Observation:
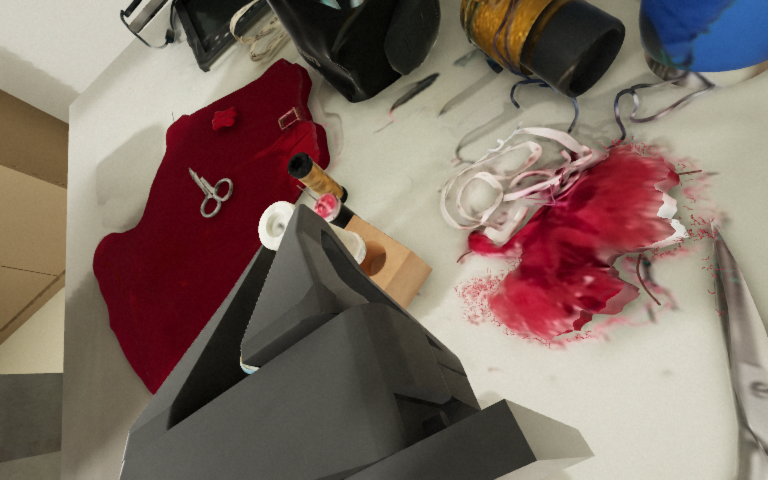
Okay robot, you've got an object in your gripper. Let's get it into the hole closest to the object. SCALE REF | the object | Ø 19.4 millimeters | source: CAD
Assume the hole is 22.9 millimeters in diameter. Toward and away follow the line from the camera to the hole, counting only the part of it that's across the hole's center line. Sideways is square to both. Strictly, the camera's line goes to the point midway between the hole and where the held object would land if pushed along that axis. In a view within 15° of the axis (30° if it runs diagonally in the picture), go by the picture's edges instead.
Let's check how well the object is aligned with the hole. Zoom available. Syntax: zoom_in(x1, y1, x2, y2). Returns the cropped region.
zoom_in(210, 140, 410, 340)
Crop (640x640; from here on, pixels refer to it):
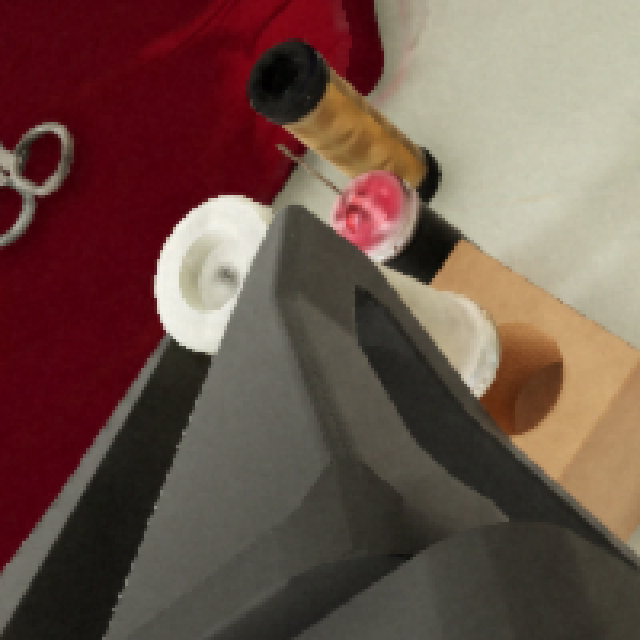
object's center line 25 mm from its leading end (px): (366,324)
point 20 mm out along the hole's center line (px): (457,347)
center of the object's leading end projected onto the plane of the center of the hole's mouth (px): (513,389)
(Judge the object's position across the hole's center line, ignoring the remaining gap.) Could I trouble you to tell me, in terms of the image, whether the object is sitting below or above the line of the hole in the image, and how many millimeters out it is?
Below, 1 mm
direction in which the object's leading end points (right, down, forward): [0.42, 0.21, 0.88]
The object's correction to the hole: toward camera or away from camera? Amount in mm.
Away from camera, 2 mm.
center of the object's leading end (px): (452,354)
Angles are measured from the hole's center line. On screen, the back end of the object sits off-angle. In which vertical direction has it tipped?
Down
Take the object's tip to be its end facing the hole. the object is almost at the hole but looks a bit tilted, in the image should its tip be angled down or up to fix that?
its tip should be angled down.
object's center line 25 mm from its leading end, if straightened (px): (370,304)
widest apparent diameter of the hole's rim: 121 px
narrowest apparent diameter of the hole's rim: 102 px
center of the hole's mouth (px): (509,378)
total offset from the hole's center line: 2 mm
